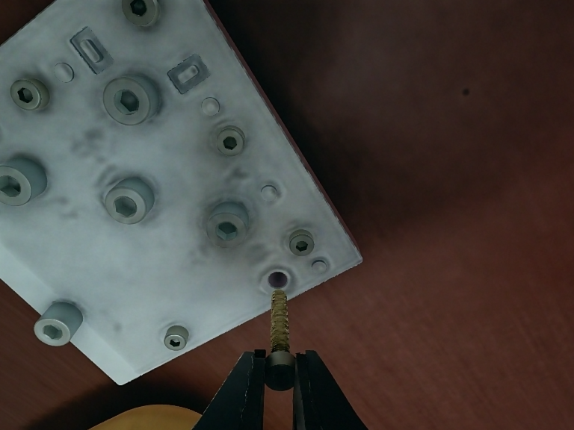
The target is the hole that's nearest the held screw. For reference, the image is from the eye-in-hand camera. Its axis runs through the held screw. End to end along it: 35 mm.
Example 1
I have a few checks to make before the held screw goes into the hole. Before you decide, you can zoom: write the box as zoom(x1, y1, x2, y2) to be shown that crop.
zoom(190, 250, 350, 410)
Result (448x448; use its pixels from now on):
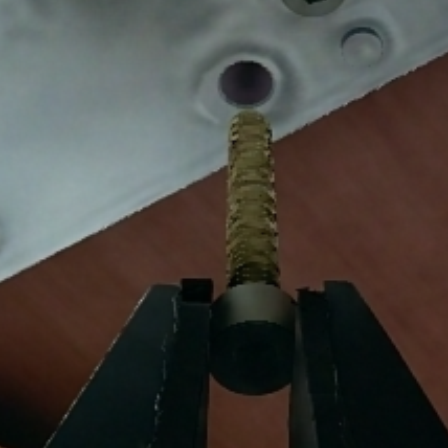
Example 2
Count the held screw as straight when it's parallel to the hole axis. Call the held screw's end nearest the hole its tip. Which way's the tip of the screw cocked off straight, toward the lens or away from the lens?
Away
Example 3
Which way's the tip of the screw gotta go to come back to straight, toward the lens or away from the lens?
Toward
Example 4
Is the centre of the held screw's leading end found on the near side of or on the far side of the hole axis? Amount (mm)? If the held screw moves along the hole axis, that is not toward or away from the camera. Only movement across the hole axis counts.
3.2 mm to the near side
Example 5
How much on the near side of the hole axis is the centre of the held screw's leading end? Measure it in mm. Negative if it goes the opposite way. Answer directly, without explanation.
3.2
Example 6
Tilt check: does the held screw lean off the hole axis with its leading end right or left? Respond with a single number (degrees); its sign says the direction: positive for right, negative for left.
-1
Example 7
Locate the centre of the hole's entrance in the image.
[246, 84]
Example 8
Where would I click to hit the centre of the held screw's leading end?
[249, 123]
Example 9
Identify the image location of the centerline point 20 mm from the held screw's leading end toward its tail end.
[252, 241]
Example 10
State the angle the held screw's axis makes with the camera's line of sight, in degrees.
34
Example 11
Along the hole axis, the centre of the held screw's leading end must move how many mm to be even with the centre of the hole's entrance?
12.3 mm
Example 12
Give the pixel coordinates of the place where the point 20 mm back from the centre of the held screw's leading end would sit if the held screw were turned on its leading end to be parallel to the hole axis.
[248, 249]
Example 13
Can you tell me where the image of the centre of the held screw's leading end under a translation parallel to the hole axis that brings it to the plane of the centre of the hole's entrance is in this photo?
[250, 62]
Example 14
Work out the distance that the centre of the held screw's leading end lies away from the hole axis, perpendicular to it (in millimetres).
3.3
